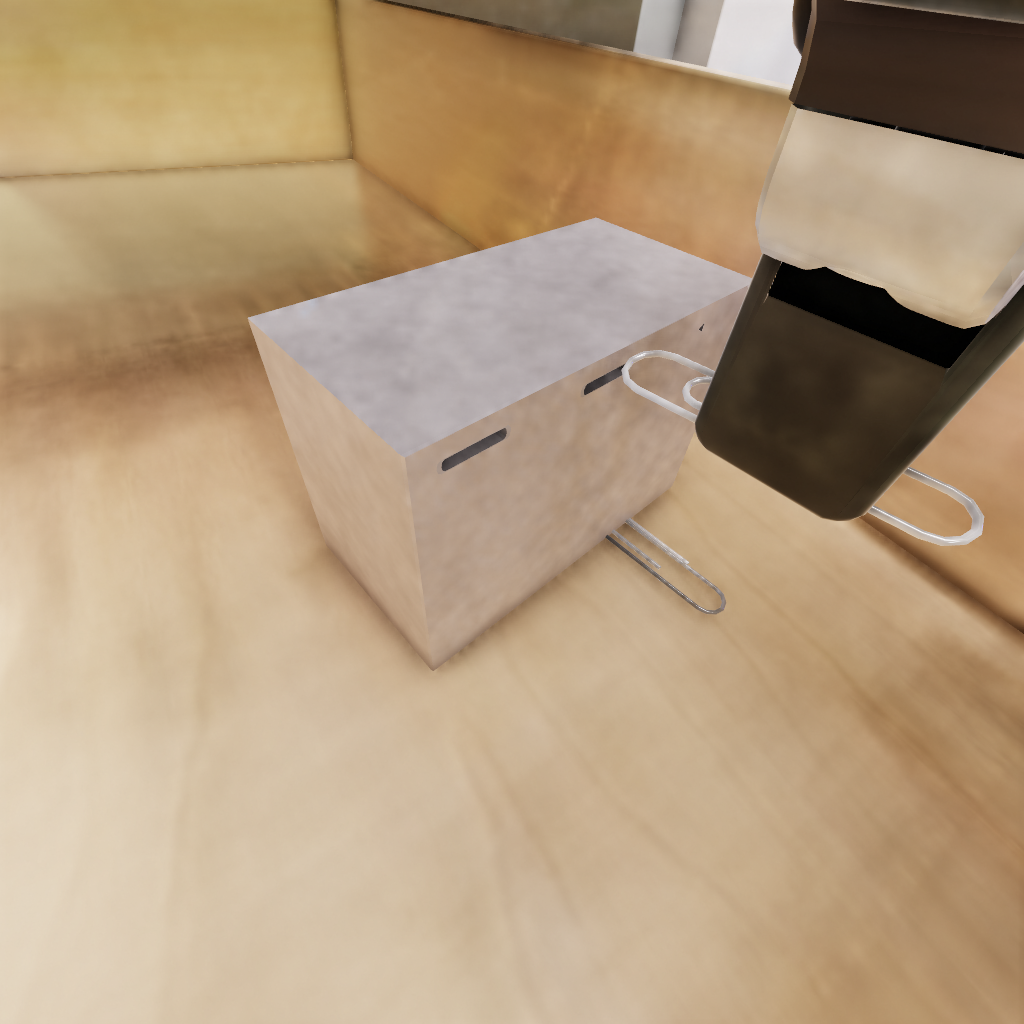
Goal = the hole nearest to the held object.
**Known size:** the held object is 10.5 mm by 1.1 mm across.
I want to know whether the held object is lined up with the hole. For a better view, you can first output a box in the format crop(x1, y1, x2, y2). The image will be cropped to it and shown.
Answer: crop(520, 260, 690, 430)
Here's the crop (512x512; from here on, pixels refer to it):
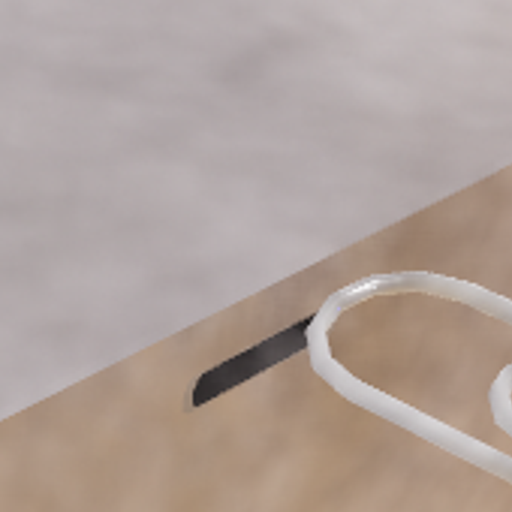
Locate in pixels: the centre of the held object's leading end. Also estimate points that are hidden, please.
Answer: (327, 299)
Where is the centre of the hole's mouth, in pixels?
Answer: (263, 355)
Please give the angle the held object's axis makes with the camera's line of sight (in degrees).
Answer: 62
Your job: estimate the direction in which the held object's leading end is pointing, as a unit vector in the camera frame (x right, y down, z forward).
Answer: [-0.69, -0.54, 0.49]
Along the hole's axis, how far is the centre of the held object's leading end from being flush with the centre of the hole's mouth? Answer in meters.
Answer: 0.0018 m
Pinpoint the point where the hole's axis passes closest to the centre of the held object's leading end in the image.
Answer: (289, 370)
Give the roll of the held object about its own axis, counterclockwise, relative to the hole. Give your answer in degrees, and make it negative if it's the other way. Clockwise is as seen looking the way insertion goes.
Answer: 12
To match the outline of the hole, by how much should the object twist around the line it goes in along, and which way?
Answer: Clockwise, 12°.
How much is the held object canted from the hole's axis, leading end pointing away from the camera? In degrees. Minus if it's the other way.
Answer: 1
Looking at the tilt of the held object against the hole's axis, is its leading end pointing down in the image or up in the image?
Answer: Down
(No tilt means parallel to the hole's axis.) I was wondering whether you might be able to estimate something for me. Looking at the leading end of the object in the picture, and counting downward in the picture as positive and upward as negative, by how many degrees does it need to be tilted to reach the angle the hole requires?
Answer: -2°
